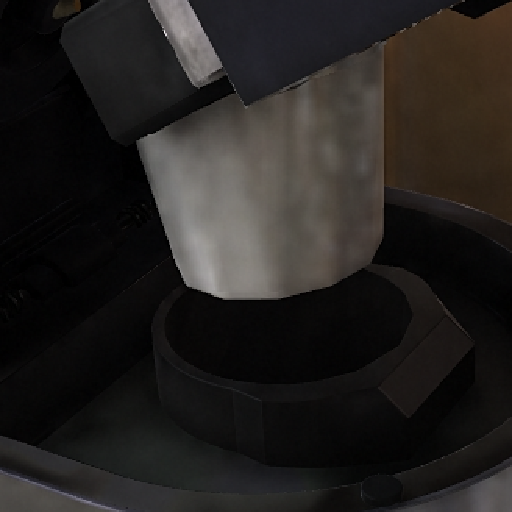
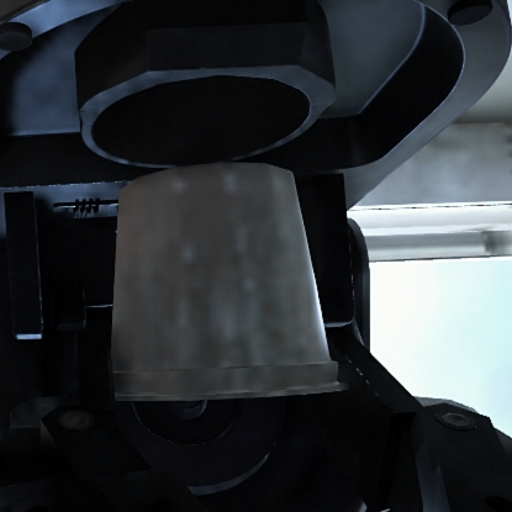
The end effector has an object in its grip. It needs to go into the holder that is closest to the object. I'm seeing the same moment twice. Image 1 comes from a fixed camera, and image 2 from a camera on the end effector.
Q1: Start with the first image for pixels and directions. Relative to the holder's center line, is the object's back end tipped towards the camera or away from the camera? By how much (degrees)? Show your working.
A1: If it were straight, the object would be seen about 61° from end-on
It's seen about 65° from end-on
Its back end leans 65 - 61 = 4° away from the camera, so its leading end points towards the camera
Final answer: 4° away
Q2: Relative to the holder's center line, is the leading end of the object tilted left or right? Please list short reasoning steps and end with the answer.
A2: Leading end at (279, 256)
20 mm back along its center line: (263, 153)
If it were straight, that would be at (274, 155)
The difference has a component of 10.3 px left
At about 5.72 px/mm, that's 10.3 / 5.72 = 1.8 mm
Its back end leans asin(1.8 / 20) = 5° that way, so its leading end points right
Final answer: right
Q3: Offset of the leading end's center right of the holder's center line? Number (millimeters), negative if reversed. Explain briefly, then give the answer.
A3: Leading end at (279, 256), holder at (288, 318)
Gap along the axis ≈ 13.3 mm
Pushed straight in, it lands at (283, 318)
Its miss has a component of 5.1 px left
Scale that way ≈ 5.38 px/mm
Offset = 5.1 / 5.38 = 0.9 mm
Final answer: -0.9
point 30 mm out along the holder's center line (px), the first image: (280, 172)
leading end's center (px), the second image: (205, 183)
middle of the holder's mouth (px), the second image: (198, 124)
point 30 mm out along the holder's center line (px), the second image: (212, 258)
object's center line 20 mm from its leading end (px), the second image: (211, 276)
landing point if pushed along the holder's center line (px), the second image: (199, 125)
